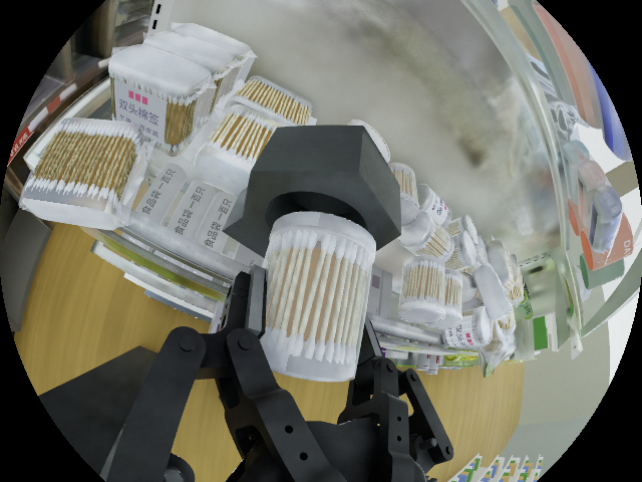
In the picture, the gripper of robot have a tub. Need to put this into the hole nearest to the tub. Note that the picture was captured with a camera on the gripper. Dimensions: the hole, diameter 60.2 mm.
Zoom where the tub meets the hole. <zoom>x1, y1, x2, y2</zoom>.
<zoom>170, 50, 490, 370</zoom>
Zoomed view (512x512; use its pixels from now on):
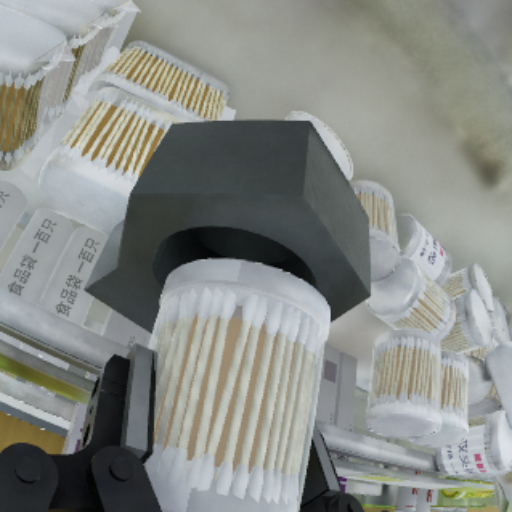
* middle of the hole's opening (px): x=232, y=285
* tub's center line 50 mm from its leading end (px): x=216, y=445
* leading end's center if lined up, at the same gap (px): x=229, y=296

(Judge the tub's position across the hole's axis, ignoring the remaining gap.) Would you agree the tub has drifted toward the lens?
No

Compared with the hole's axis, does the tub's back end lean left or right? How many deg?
0°

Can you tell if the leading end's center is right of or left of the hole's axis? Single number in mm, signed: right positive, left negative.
7

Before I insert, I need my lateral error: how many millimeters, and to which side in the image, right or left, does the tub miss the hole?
7 mm, right

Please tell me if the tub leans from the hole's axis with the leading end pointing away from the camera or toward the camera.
toward
